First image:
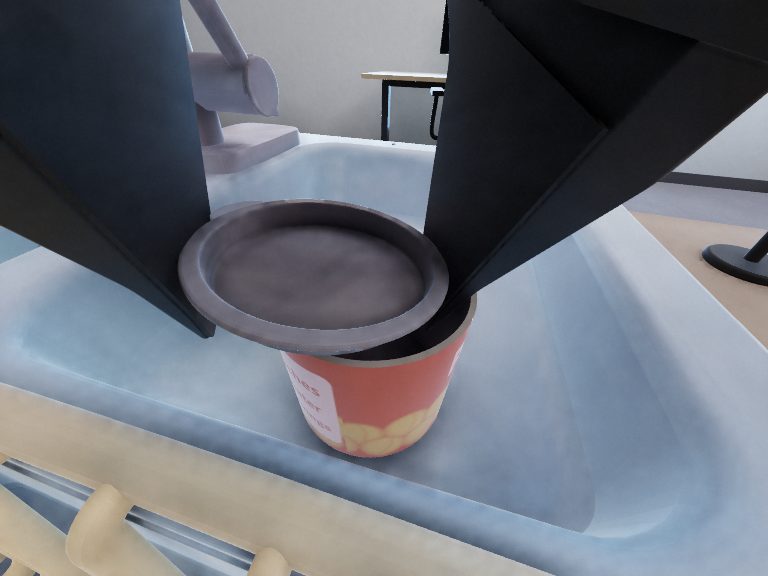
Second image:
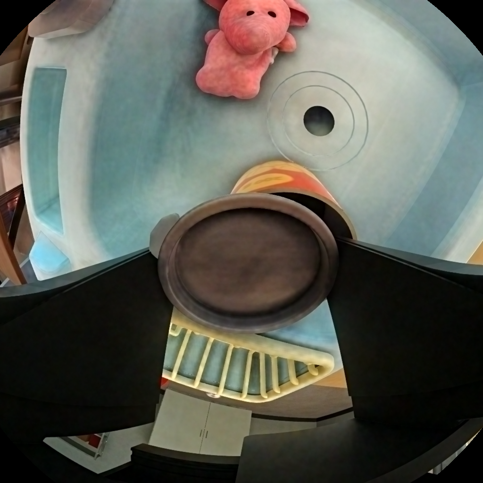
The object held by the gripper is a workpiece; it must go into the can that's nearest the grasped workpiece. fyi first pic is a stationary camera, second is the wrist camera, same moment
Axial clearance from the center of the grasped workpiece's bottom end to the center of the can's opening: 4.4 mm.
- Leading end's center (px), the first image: (326, 273)
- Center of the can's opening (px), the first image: (372, 280)
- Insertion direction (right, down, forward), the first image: [-0.03, 0.76, 0.65]
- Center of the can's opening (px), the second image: (282, 262)
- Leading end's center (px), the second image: (248, 269)
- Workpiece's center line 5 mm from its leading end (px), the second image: (249, 278)
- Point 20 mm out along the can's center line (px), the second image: (283, 301)
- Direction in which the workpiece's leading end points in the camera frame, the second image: [-0.02, -0.54, 0.84]
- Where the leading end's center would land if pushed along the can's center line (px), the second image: (249, 262)
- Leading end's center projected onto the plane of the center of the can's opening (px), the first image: (328, 285)

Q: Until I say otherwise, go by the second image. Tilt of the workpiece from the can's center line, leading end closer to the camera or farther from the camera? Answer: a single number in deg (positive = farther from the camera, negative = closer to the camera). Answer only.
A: +1

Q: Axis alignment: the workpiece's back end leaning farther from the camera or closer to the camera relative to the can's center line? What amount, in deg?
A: Closer, 1 degree

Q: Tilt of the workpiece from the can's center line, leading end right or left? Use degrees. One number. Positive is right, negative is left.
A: -8

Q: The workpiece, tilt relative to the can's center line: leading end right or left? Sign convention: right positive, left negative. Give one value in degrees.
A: -8

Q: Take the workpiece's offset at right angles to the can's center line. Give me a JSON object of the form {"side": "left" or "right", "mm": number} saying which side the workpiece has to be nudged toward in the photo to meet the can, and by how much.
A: {"side": "right", "mm": 13}

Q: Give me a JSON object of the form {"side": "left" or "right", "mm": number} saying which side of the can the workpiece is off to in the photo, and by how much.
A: {"side": "left", "mm": 13}
